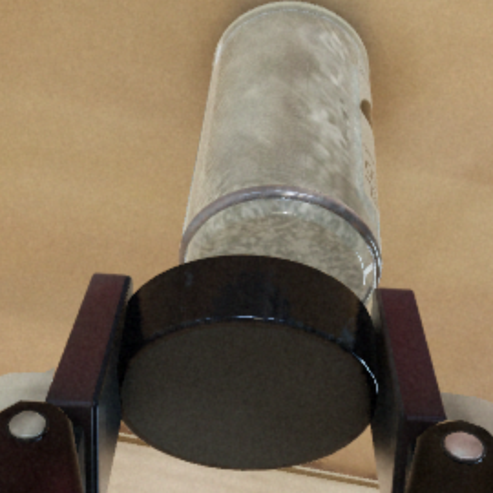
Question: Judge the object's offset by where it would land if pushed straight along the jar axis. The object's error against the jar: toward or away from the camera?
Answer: Toward

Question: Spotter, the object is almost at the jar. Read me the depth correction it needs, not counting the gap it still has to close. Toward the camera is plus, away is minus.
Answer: -15.7 mm

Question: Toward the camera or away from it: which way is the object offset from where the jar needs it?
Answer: Toward

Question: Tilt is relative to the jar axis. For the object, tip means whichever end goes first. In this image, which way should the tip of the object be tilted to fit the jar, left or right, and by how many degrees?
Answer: Right, 3 degrees

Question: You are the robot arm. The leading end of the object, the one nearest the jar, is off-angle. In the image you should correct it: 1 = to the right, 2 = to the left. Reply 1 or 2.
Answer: 1

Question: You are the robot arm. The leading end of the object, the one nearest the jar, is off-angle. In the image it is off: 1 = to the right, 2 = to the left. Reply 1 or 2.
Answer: 2

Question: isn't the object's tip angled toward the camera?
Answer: yes

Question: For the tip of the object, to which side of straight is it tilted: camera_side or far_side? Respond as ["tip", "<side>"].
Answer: ["tip", "camera_side"]

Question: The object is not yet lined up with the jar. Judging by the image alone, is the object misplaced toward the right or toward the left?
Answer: Toward the left

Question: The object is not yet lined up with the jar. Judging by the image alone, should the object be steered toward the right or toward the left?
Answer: Toward the right

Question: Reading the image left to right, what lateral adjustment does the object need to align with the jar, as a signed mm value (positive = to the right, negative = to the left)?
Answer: +5.4 mm
